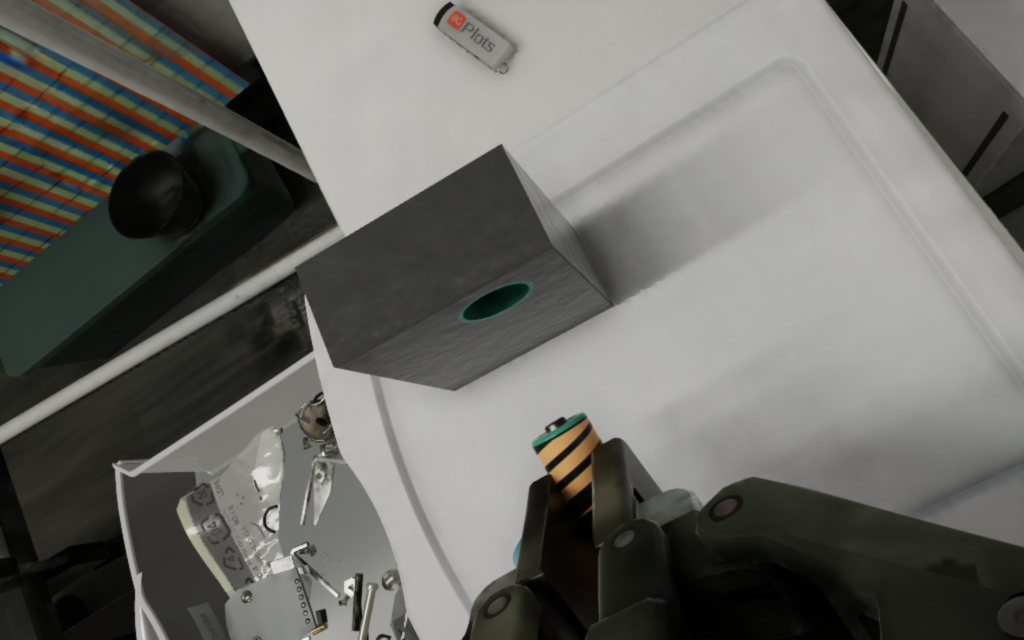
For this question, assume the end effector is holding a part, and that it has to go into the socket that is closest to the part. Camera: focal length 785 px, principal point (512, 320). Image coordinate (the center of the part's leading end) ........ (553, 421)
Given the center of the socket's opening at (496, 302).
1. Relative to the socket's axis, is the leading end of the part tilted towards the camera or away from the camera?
towards
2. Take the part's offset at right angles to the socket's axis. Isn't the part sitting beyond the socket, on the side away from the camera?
No
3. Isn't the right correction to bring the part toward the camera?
No
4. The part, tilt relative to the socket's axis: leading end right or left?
left
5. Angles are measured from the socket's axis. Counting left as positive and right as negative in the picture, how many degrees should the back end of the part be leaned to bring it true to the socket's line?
6°
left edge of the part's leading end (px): (528, 437)
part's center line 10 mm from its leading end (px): (576, 460)
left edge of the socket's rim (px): (463, 317)
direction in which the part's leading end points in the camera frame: [-0.51, -0.86, 0.08]
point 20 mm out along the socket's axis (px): (530, 375)
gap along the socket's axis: 33.0 mm
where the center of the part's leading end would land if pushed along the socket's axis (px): (495, 296)
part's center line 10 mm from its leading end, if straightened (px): (573, 462)
